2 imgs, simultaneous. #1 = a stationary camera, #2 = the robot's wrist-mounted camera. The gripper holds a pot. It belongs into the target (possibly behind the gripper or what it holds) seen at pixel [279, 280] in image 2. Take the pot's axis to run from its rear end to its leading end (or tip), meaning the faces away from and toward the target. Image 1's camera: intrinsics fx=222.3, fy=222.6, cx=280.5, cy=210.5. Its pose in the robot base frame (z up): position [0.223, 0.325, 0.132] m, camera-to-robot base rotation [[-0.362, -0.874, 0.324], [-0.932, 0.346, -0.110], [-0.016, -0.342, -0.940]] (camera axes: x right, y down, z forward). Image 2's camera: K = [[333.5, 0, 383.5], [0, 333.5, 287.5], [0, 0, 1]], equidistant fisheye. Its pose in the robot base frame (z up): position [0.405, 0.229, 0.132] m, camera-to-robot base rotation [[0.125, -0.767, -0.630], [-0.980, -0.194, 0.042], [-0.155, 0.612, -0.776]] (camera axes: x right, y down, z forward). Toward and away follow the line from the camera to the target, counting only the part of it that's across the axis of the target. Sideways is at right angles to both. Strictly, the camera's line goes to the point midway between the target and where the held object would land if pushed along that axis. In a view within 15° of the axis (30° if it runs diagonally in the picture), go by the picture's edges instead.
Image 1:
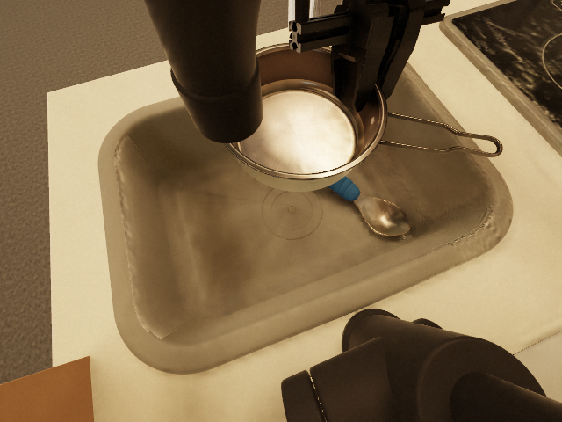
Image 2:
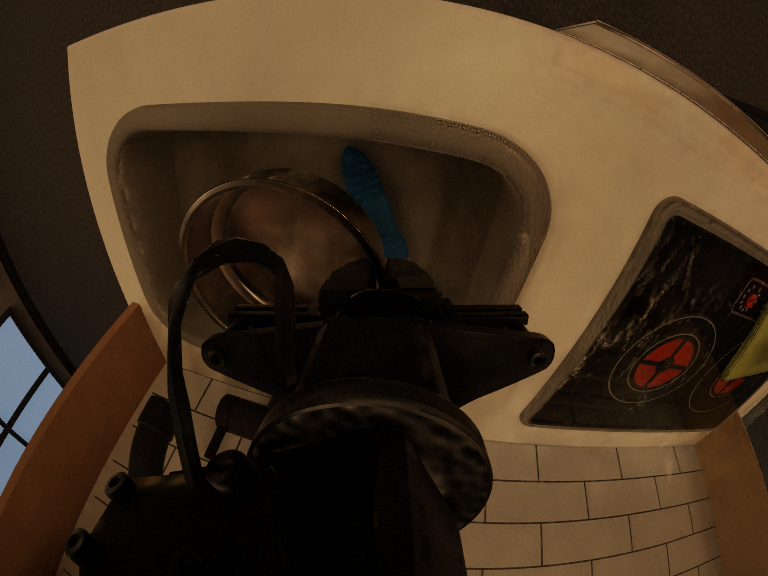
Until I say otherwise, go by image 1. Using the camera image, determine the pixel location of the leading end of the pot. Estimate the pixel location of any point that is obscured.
(296, 135)

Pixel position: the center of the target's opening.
(293, 167)

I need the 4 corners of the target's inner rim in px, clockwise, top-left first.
(105, 125), (381, 43), (522, 216), (141, 380)

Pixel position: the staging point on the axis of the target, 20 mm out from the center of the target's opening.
(294, 148)

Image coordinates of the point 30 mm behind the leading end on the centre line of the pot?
(300, 100)

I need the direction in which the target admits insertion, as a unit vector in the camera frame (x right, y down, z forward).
[0.02, 0.34, 0.94]

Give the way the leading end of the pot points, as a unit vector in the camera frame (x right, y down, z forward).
[-0.01, 0.34, 0.94]

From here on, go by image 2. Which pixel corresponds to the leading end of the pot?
(295, 252)

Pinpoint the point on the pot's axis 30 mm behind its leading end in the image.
(271, 291)

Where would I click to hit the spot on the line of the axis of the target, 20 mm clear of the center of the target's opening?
(264, 304)

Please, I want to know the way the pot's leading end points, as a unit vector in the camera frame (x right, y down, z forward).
[0.14, -0.62, 0.77]

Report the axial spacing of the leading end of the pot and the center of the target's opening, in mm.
1.3 mm

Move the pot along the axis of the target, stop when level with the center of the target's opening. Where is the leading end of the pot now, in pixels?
(296, 250)

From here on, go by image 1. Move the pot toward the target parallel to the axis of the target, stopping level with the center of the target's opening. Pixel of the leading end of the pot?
(296, 136)

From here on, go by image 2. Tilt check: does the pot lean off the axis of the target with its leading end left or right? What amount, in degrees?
Left, 1°

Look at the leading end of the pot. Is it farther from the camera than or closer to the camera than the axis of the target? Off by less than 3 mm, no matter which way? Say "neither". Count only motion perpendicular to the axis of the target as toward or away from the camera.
Closer

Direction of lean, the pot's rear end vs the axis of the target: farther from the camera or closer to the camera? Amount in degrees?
0°
